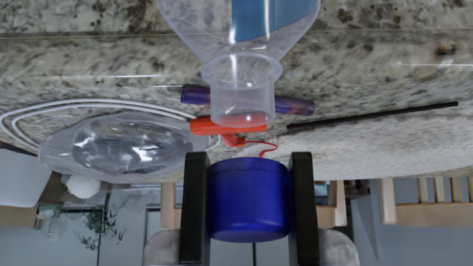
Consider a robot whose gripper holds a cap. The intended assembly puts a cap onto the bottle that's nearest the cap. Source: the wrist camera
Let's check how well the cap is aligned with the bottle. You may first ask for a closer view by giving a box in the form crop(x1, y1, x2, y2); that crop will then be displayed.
crop(130, 40, 340, 250)
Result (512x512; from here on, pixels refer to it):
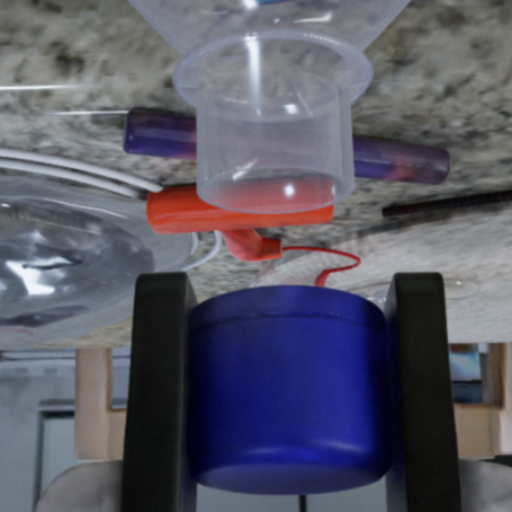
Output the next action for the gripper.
Tilt the cap's back end 11° farther from the camera, pivoting on its leading end. Move the cap 0.9 mm left. Then guide it straight on.
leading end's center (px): x=284, y=323
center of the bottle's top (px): x=275, y=191
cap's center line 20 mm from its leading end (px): x=287, y=455
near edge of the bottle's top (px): x=274, y=163
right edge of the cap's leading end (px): x=384, y=321
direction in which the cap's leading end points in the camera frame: [-0.01, -0.89, 0.45]
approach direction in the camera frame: [-0.02, -0.96, 0.28]
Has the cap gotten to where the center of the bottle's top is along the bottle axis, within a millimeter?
no
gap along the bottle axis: 21.1 mm
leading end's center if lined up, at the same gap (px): x=278, y=322
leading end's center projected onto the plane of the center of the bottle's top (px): x=281, y=192
